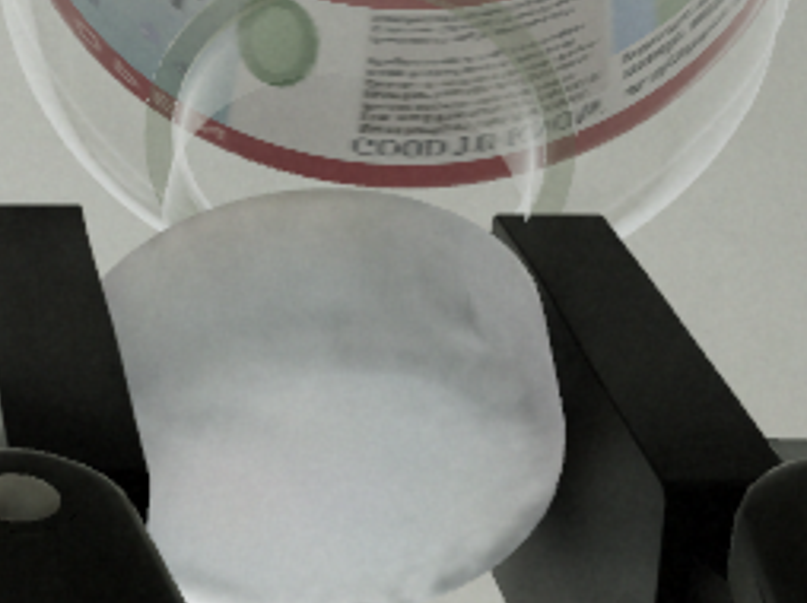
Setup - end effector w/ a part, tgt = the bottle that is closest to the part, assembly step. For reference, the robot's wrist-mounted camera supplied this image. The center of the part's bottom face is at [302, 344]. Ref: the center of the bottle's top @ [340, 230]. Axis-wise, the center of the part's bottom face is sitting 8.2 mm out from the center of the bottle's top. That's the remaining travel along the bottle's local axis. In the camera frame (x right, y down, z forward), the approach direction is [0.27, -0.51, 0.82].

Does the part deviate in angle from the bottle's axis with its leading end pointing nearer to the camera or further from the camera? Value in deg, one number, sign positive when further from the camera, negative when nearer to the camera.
-14
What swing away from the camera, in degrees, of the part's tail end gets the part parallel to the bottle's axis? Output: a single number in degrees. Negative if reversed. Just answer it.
-14
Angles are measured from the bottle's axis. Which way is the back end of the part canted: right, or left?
It's canted right.
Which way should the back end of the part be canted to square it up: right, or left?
It should be canted left.
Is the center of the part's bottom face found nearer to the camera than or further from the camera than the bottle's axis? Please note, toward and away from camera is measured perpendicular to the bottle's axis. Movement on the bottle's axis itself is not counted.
Further
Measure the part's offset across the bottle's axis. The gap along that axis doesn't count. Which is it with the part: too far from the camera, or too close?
Too far from the camera, 3 mm.
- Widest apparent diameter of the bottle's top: 368 px
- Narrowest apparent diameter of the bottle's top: 300 px
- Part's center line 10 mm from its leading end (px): [321, 475]
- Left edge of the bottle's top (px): [160, 200]
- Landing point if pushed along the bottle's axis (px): [314, 272]
